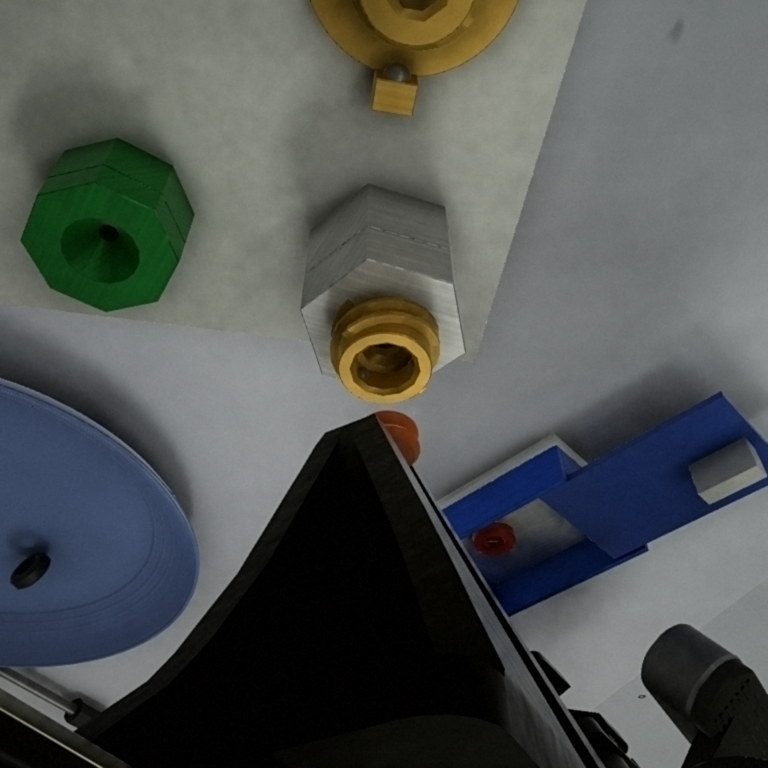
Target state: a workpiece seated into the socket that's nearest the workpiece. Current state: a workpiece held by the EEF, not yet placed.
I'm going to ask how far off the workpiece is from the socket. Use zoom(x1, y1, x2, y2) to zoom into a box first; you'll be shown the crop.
zoom(270, 210, 510, 450)
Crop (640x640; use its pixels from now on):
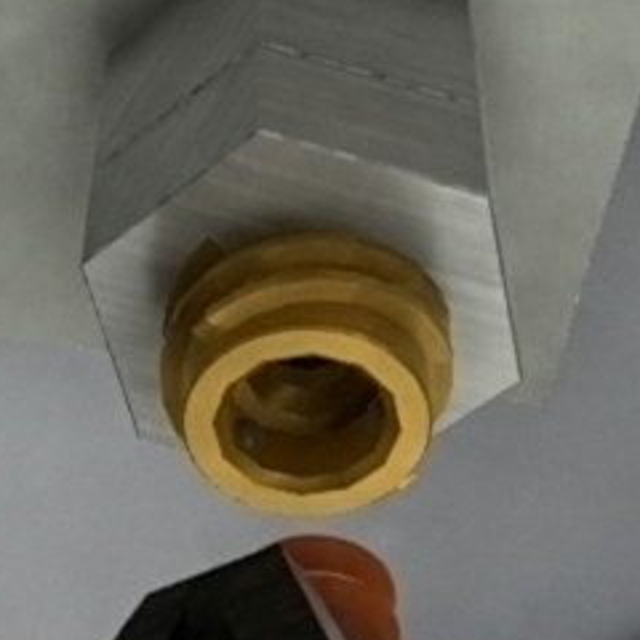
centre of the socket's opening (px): (307, 425)
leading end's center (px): (308, 586)
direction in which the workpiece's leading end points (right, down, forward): [-0.05, -0.65, 0.76]
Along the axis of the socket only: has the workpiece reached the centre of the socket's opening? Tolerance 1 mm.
no
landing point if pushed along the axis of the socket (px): (307, 377)
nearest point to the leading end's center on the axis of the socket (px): (308, 635)
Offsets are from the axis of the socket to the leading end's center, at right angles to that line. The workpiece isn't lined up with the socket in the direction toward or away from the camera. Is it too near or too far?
Too near
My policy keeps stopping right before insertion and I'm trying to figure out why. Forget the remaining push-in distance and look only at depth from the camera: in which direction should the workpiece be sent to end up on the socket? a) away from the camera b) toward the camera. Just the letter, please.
a
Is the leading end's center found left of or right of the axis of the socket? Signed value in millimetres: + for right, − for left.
0.1
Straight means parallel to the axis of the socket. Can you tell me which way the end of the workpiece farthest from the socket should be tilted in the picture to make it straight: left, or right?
Left
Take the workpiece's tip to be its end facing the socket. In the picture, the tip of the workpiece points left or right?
left
